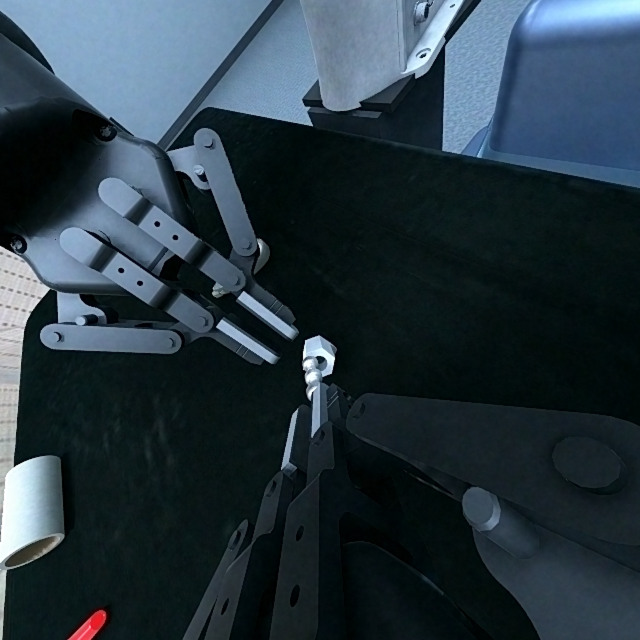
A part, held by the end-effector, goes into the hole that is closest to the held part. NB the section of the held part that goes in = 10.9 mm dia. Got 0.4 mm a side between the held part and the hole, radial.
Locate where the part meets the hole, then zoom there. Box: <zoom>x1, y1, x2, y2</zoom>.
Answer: <zoom>280, 310, 380, 410</zoom>
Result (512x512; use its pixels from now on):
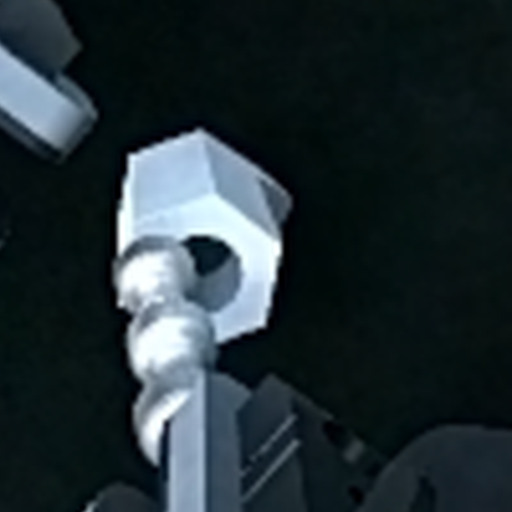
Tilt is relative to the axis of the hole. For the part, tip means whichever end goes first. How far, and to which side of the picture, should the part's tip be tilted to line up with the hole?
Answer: 4.4° to the right
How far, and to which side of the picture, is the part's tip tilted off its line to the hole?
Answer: 4.4° to the left
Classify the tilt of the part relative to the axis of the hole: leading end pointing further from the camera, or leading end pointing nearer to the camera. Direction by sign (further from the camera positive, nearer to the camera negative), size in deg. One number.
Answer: -9.4
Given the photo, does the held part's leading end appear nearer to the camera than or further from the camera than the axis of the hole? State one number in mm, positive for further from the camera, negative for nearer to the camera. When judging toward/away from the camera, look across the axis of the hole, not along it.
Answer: -3
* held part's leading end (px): (153, 268)
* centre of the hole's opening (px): (200, 275)
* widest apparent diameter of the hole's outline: 86 px
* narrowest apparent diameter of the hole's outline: 80 px
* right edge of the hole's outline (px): (243, 269)
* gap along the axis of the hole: 2 mm
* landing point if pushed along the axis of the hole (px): (152, 263)
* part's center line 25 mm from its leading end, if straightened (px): (159, 350)
